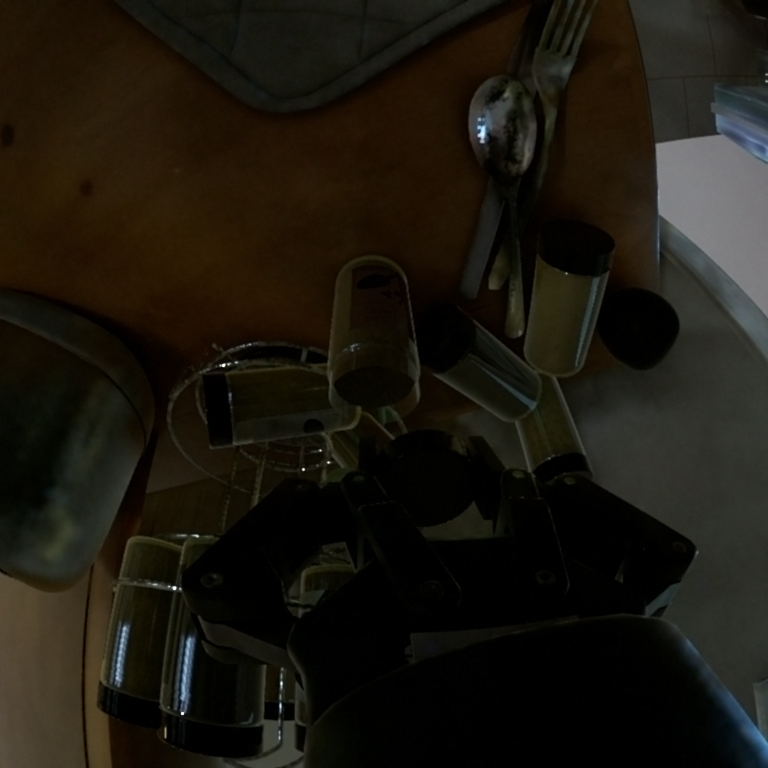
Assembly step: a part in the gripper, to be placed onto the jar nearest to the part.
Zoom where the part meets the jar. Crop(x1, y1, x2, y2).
crop(250, 270, 530, 550)
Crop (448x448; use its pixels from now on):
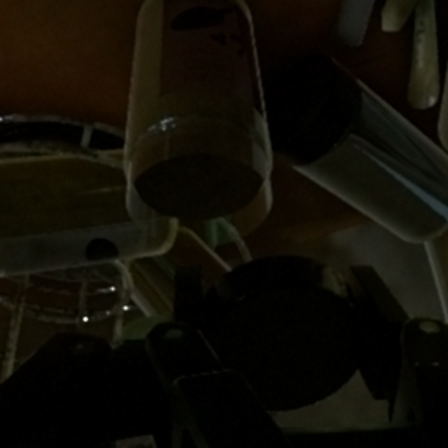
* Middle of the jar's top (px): (198, 180)
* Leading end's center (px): (277, 322)
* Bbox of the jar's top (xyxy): [133, 132, 263, 220]
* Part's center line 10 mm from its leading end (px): (281, 346)
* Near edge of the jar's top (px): (191, 132)
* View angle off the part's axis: 39.8°
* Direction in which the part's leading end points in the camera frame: [-0.03, -0.44, 0.90]
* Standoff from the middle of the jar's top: 37 mm
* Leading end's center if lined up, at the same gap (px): (201, 292)
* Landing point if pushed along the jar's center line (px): (265, 215)
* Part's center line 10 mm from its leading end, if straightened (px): (280, 355)
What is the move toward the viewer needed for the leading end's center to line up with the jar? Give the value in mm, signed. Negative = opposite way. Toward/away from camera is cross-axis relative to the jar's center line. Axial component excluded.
+18
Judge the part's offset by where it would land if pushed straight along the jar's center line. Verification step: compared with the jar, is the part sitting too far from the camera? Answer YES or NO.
YES
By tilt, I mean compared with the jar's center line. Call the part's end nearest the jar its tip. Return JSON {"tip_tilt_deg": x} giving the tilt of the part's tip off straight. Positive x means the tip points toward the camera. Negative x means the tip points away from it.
{"tip_tilt_deg": -22.3}
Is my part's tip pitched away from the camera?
Yes.
